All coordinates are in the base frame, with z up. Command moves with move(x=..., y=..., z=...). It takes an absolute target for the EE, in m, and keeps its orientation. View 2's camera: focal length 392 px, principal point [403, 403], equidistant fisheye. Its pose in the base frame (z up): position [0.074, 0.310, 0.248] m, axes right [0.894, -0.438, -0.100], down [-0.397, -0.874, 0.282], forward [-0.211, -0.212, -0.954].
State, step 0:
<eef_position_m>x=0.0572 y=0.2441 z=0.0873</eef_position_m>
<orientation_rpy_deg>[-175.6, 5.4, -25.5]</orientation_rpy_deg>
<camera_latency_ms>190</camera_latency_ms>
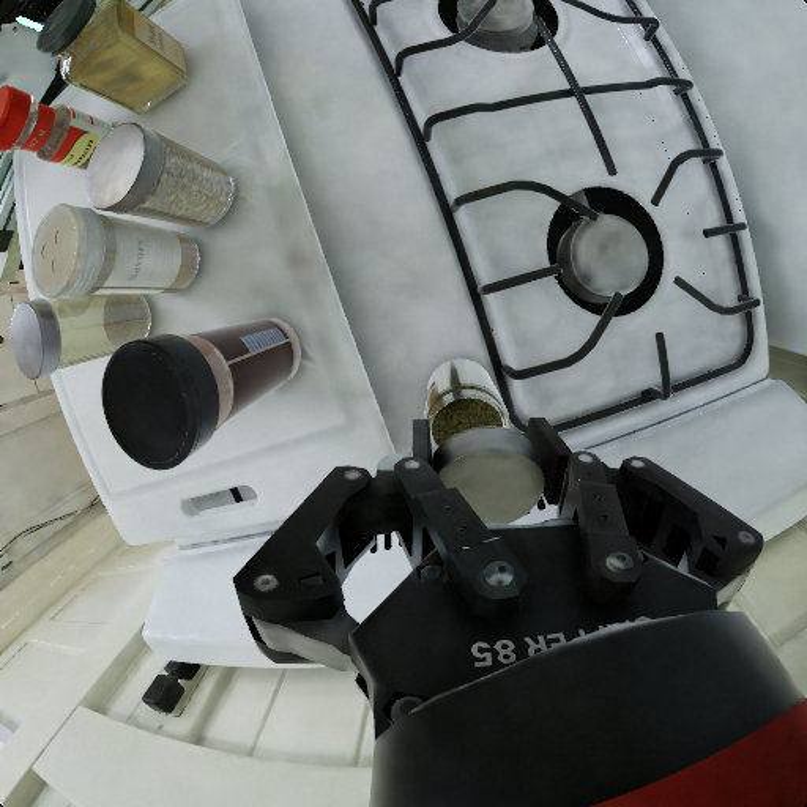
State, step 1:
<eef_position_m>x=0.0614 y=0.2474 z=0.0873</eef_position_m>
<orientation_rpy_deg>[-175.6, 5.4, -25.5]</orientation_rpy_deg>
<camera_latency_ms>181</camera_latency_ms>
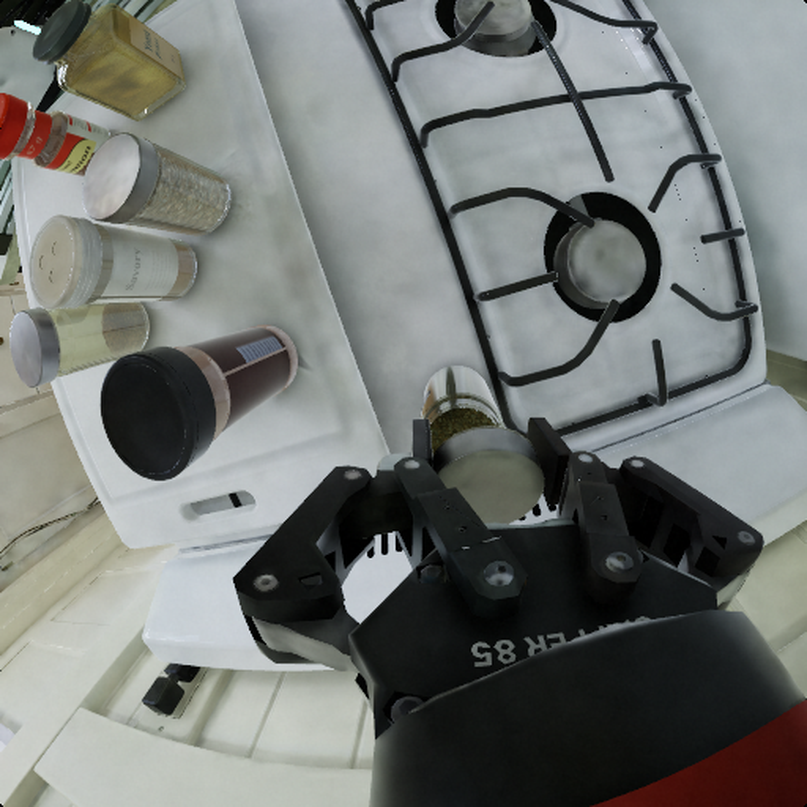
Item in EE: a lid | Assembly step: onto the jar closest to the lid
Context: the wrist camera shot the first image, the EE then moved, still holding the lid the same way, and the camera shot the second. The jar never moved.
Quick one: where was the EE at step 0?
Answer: x=0.0572 y=0.2441 z=0.0873
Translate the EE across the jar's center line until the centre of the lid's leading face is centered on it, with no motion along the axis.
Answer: move(x=0.0543, y=0.2488, z=0.0873)
